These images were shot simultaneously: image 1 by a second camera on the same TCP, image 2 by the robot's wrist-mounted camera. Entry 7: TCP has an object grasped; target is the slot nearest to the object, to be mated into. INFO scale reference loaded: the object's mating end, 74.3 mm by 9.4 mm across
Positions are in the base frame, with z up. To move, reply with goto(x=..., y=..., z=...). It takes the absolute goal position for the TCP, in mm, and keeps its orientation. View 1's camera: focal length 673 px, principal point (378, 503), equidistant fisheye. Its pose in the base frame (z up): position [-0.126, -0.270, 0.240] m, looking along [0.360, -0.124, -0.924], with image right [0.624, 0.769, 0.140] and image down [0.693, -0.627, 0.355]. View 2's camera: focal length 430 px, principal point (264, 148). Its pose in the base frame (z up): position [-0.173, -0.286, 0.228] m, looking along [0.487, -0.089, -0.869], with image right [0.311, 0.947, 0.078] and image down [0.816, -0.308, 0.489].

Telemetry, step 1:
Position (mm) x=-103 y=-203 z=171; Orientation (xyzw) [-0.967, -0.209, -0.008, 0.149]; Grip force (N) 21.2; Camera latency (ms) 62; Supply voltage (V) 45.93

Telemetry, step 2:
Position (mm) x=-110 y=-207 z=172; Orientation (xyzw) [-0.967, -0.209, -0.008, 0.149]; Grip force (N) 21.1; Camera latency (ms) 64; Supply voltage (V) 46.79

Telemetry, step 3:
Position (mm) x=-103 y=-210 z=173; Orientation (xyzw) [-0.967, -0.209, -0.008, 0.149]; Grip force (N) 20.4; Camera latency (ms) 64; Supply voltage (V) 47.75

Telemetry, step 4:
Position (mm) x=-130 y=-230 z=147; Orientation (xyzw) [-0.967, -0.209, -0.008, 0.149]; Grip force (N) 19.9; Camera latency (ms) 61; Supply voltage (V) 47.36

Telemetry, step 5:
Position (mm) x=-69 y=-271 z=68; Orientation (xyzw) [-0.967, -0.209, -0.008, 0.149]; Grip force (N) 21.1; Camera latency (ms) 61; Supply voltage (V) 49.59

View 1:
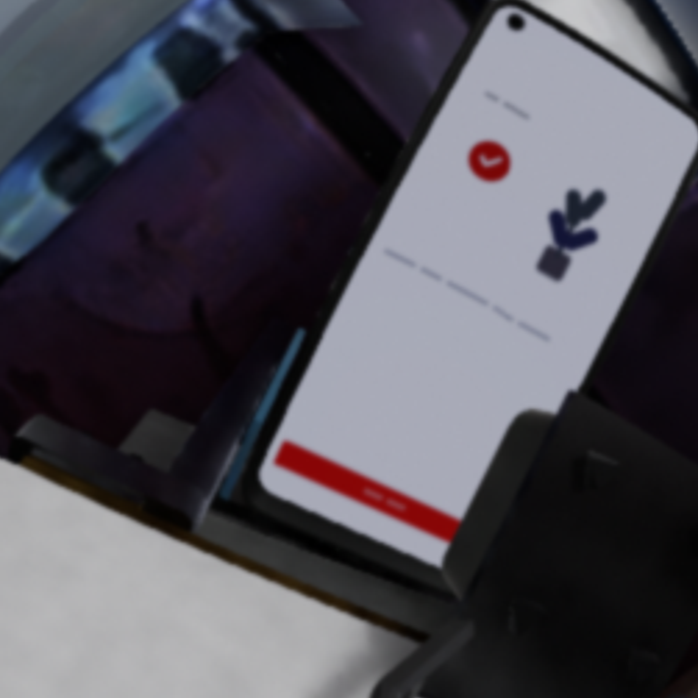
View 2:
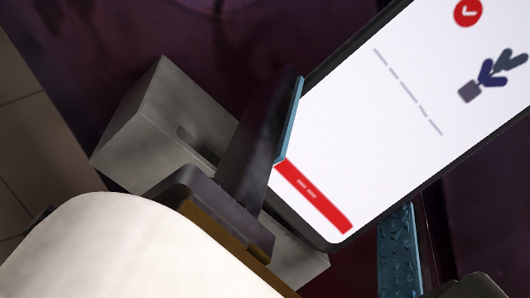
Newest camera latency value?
61 ms

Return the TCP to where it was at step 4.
goto(x=-130, y=-230, z=147)
